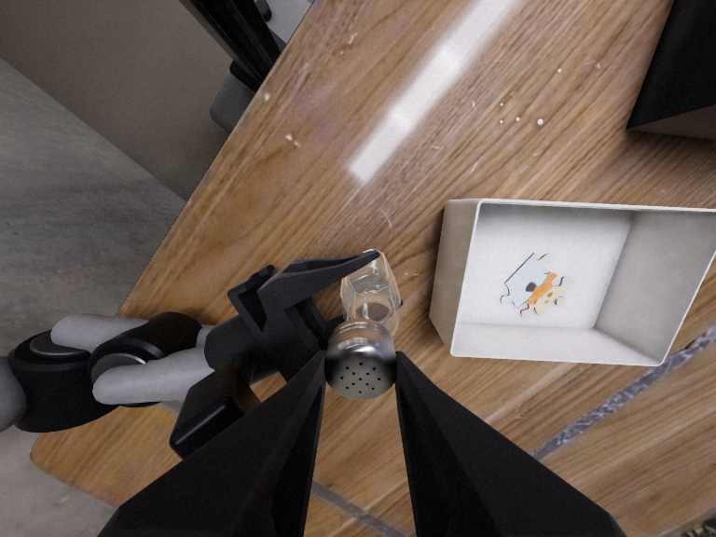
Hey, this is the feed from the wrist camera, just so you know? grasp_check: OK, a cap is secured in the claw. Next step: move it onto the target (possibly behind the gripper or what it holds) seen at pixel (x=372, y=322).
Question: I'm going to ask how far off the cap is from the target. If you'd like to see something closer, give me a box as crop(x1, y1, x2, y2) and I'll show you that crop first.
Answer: crop(280, 270, 430, 420)
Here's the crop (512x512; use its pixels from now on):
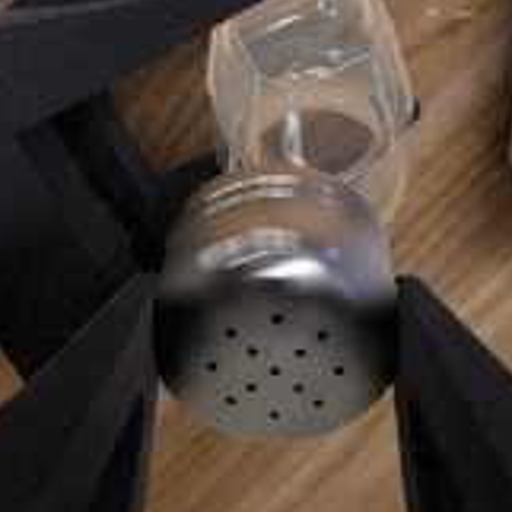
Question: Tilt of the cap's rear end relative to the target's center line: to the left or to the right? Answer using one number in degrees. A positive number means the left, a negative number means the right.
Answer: +0.1
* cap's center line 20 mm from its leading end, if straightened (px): [275, 350]
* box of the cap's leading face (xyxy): [166, 162, 387, 340]
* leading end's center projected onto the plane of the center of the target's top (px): [277, 201]
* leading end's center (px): [277, 256]
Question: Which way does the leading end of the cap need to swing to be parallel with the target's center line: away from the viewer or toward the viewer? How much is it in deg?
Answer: away, 5.8°
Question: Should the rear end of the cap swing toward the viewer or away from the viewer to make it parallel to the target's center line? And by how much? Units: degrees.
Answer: toward, 5.8°
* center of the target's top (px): [317, 176]
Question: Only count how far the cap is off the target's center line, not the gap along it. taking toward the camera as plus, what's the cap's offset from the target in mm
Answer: -5 mm
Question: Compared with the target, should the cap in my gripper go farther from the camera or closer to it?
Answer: It should go closer to the camera.
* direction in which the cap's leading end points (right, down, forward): [0.02, -0.37, 0.93]
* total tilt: 5.8°
